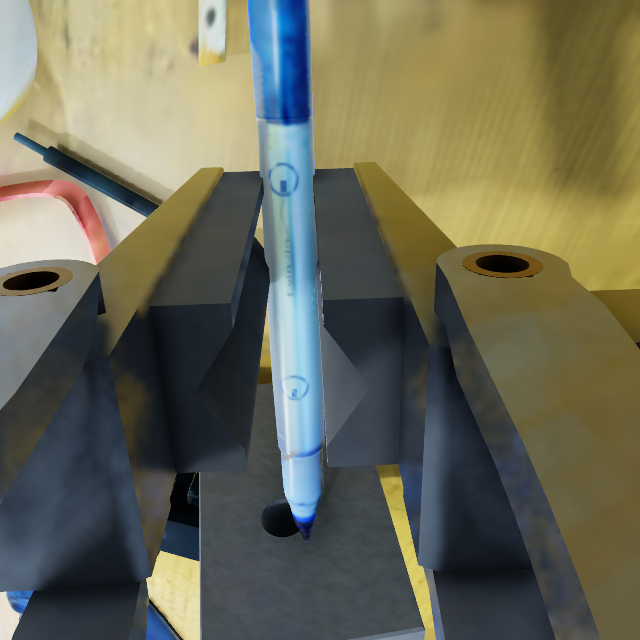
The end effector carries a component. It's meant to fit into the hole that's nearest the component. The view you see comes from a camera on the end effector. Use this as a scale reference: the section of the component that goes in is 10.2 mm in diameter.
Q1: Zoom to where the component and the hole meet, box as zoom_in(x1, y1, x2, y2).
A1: zoom_in(180, 420, 400, 640)
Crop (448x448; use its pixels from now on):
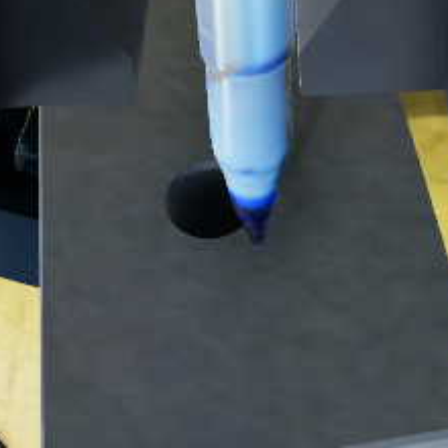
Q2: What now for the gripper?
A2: Tilt the component's tail end 11.1 degrees closer to the camera, pivoting on its leading end. Move the component 0.0051 m left and 0.0085 m farther from the camera. Then push it straight in.
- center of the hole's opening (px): [211, 198]
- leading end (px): [257, 247]
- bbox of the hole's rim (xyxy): [165, 160, 256, 238]
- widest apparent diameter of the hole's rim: 92 px
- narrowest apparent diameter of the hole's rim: 77 px
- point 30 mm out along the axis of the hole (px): [195, 27]
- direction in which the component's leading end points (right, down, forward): [0.03, 0.90, 0.43]
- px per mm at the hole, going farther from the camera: 7.0
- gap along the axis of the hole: 0.0017 m
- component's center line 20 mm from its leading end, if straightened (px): [251, 136]
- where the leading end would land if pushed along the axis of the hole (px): [258, 255]
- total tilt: 11.1 degrees
